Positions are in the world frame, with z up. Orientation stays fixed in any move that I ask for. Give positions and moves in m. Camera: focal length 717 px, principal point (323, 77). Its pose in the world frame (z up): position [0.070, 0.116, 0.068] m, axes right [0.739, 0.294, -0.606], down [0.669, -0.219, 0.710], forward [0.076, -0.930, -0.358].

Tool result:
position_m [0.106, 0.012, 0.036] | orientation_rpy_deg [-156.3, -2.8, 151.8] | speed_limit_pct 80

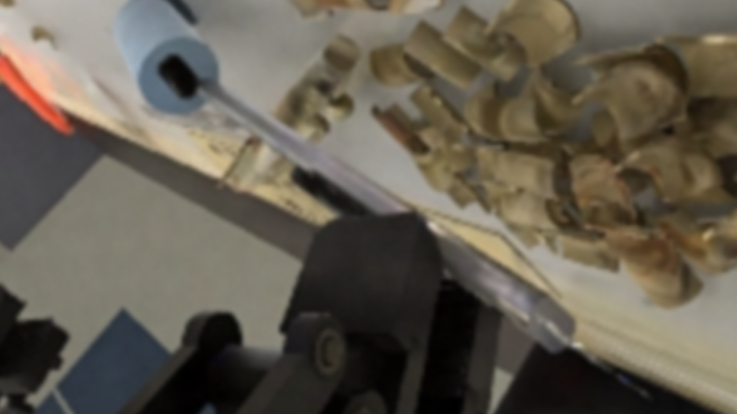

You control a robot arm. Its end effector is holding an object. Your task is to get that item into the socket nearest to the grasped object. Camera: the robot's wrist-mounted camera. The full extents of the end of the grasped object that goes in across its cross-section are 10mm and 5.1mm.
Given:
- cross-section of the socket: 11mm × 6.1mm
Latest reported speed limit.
80%

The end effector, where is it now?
[0.106, 0.012, 0.036]
